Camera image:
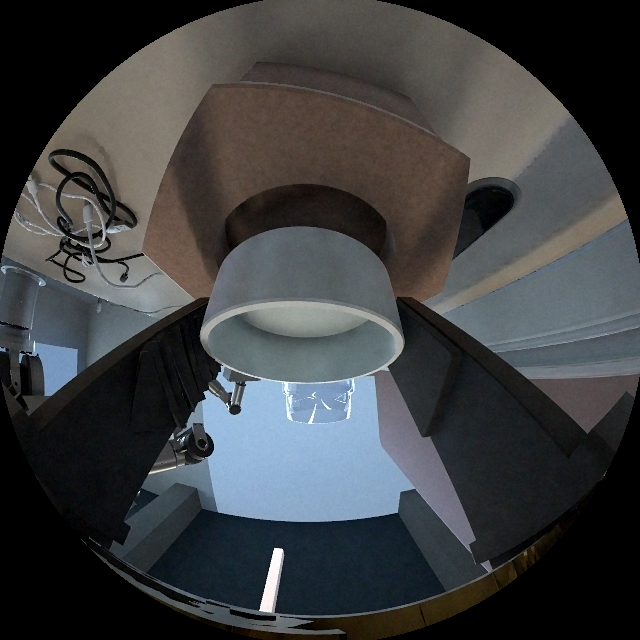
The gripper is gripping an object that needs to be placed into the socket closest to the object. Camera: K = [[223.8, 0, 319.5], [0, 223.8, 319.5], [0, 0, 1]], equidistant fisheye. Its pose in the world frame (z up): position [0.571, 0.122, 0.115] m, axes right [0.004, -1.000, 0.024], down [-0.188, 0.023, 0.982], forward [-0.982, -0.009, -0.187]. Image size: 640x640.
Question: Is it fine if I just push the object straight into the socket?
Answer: No. Shift the object 7.5 mm toward the camera. Then push it straight in.

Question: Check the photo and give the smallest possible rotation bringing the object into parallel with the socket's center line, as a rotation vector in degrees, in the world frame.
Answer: [1, -1, 0]

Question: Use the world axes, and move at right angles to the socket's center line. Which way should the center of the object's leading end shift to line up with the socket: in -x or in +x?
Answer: +x

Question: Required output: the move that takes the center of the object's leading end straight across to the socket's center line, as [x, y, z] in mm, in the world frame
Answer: [7.1, -0.9, -2.4]
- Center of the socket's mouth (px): [304, 267]
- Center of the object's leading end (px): [303, 294]
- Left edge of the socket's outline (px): [218, 267]
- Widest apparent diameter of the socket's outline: 181 px
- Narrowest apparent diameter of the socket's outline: 130 px
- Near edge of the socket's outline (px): [307, 183]
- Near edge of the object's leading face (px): [305, 224]
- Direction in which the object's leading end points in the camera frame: [-0.01, -0.86, 0.51]
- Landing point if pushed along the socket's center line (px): [303, 279]
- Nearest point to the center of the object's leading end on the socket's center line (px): [304, 282]
